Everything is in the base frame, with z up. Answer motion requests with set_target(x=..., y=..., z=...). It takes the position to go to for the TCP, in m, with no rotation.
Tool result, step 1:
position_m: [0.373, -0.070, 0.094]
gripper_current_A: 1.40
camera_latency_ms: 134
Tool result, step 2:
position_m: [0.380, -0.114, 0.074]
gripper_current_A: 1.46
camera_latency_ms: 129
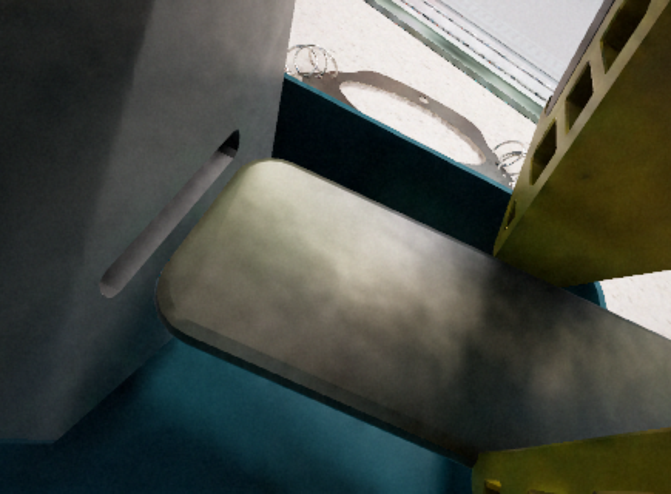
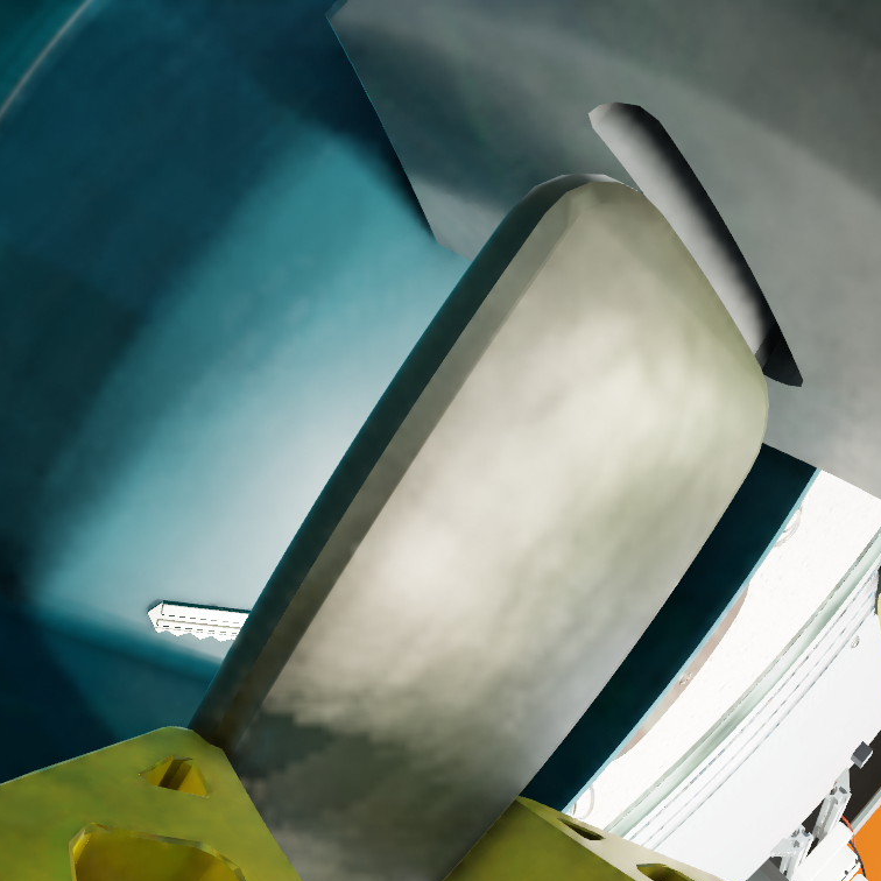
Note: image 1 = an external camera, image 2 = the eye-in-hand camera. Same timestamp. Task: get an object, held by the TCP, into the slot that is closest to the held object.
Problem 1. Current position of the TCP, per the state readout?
[0.380, -0.114, 0.074]
